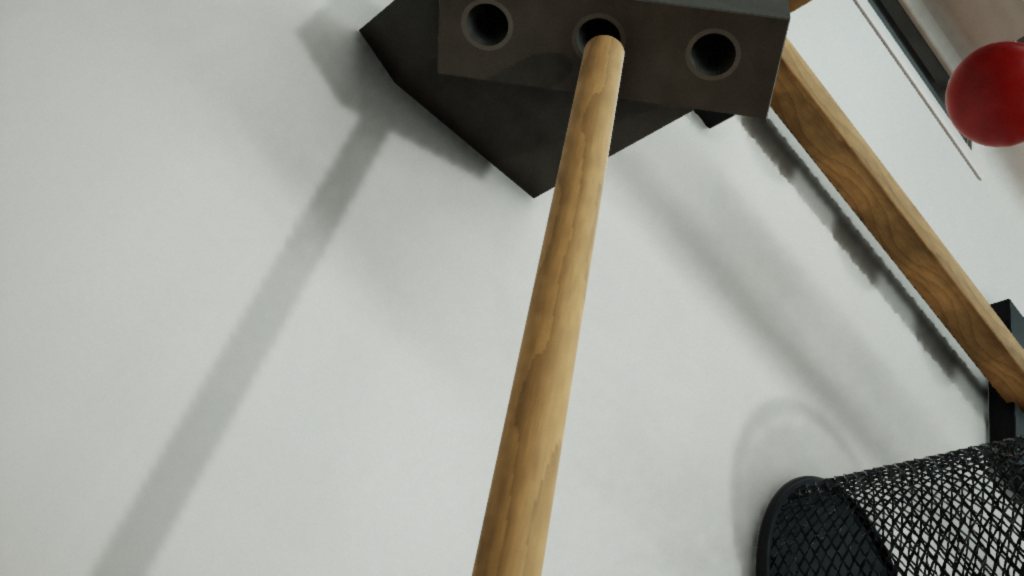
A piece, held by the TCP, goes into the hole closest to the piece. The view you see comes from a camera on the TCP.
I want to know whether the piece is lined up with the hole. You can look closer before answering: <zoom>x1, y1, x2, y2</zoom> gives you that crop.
<zoom>550, 0, 700, 150</zoom>
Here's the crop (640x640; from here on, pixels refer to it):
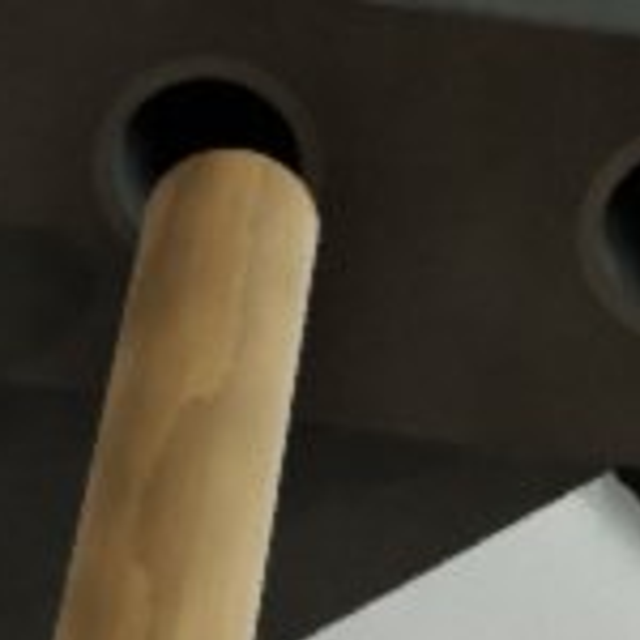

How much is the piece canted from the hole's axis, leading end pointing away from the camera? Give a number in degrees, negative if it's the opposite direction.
-9.2

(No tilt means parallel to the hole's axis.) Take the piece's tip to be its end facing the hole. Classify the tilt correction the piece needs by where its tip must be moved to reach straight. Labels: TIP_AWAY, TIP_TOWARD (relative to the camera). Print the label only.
TIP_AWAY

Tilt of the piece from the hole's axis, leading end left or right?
Left

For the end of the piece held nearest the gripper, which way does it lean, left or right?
right
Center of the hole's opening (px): (207, 169)
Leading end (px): (233, 212)
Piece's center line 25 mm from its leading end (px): (176, 520)
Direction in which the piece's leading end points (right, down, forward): [0.16, -0.69, 0.71]
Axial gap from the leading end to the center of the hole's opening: 4.8 mm
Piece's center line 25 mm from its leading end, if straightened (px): (170, 431)
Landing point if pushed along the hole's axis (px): (244, 175)
